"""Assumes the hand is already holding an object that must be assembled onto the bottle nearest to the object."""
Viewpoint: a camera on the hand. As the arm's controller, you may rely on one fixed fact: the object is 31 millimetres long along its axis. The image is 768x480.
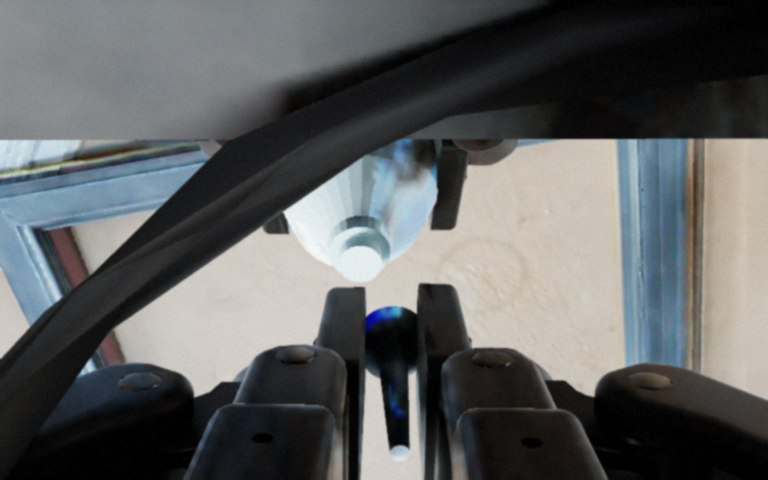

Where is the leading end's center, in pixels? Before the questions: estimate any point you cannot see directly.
(391, 337)
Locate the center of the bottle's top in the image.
(360, 264)
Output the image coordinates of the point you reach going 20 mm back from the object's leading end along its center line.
(397, 407)
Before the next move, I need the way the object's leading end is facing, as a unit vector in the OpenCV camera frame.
[-0.04, -0.47, 0.88]
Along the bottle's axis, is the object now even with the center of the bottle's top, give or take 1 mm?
no
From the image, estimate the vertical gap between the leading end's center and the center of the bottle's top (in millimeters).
27.2
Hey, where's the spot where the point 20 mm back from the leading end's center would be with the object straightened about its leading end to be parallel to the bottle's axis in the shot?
(396, 413)
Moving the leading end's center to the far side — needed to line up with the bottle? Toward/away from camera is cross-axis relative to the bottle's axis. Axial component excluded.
yes
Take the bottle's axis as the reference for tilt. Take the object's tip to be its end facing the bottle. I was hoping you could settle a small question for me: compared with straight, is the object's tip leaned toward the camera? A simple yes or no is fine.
No
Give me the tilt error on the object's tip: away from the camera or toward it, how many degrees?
Away from the camera, 4°
